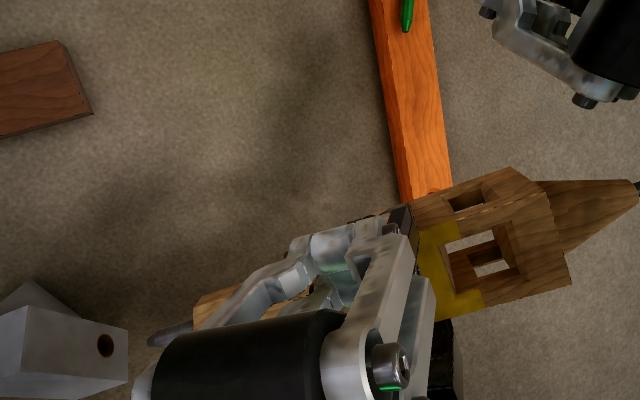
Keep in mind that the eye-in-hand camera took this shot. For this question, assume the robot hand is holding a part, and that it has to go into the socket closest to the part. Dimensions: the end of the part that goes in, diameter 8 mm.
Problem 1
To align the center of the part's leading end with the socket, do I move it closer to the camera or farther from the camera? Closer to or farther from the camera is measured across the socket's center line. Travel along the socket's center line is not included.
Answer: Farther

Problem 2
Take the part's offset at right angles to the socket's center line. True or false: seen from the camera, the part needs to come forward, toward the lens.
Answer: False
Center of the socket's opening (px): [105, 345]
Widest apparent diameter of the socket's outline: 22 px
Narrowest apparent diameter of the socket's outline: 16 px
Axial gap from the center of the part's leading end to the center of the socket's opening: 24 mm
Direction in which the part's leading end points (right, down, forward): [-0.92, 0.33, 0.22]
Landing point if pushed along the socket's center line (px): [102, 359]

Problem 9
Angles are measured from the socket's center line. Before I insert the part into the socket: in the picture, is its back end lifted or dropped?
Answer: Dropped

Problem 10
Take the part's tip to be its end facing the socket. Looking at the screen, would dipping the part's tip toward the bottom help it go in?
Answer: Yes
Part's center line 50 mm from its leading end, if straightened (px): [251, 305]
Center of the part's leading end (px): [149, 342]
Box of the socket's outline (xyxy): [97, 334, 113, 356]

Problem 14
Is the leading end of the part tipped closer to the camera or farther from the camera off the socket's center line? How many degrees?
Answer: Farther, 4°

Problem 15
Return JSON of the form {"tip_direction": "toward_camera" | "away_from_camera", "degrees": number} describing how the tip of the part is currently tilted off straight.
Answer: {"tip_direction": "away_from_camera", "degrees": 4}
